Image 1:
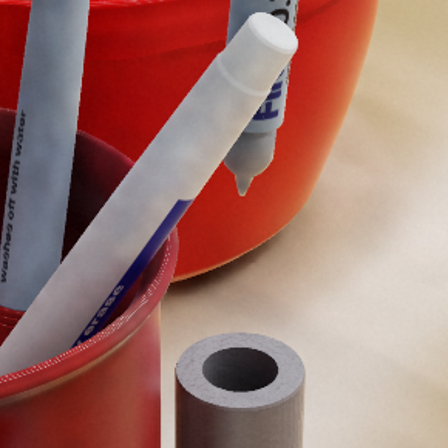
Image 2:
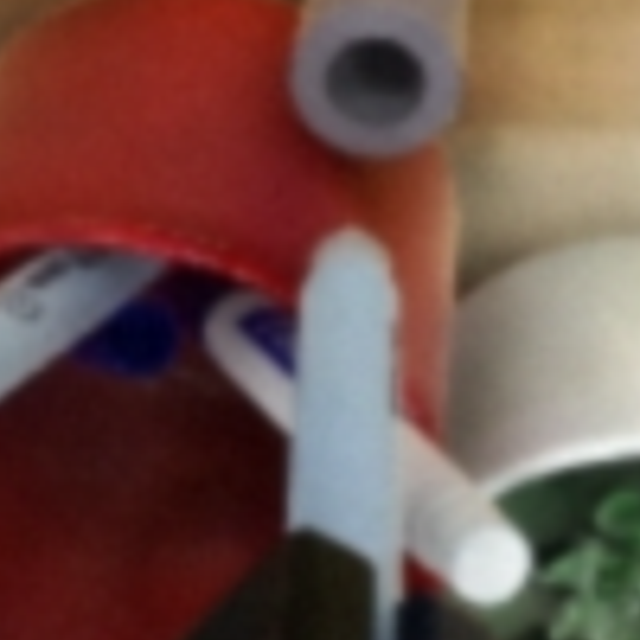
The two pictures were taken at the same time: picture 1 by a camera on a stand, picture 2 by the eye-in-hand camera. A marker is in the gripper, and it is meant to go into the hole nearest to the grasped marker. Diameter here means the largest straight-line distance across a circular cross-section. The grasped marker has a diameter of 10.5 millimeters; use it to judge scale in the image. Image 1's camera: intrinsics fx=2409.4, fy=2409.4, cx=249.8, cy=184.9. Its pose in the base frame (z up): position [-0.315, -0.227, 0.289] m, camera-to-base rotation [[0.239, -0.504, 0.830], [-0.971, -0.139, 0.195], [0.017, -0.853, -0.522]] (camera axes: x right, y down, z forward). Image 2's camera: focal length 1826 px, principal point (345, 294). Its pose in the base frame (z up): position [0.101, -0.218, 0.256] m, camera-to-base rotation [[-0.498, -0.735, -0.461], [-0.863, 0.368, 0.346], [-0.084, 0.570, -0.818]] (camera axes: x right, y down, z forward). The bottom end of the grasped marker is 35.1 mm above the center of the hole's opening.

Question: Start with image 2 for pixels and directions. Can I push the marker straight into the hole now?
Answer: No. Swing the marker's rear end 4 degrees left and 3 degrees away from the camera, pivoting on its leading end. Then slide it straight in.
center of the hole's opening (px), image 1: (240, 369)
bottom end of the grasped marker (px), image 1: (241, 194)
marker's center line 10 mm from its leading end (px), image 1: (247, 142)
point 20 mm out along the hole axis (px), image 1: (242, 271)
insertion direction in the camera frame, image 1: [-0.02, 0.85, 0.52]
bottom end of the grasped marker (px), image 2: (350, 230)
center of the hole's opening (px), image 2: (375, 83)
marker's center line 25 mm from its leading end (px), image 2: (348, 353)
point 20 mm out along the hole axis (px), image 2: (363, 162)
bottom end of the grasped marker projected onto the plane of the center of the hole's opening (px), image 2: (373, 83)
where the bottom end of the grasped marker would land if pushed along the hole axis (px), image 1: (238, 368)
